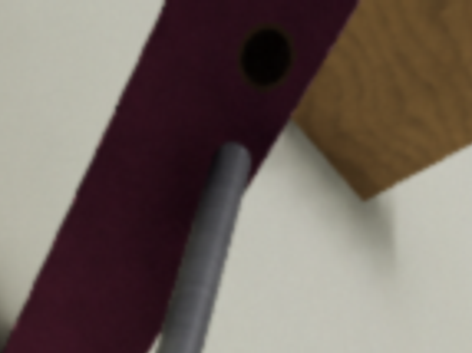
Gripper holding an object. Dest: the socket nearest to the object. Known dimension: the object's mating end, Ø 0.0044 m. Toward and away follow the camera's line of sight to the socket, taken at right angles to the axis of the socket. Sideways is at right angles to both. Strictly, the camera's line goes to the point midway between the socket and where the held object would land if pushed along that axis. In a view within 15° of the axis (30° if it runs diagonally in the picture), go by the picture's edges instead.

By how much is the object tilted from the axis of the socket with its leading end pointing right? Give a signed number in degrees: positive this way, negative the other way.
-8

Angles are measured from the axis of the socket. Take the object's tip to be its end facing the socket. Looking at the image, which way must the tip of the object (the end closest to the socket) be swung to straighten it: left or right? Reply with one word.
right

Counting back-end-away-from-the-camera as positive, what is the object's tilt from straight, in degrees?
6 degrees

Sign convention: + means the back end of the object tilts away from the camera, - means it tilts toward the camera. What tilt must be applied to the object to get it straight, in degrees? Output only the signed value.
-6

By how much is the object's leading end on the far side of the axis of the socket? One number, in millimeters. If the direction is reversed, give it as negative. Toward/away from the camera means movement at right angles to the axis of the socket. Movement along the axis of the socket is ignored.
9.0

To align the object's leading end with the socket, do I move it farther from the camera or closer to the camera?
Closer
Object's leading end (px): [233, 154]
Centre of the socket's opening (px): [265, 57]
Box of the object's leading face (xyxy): [214, 135, 252, 173]
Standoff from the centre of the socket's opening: 1.5 mm
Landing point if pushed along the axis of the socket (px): [236, 149]
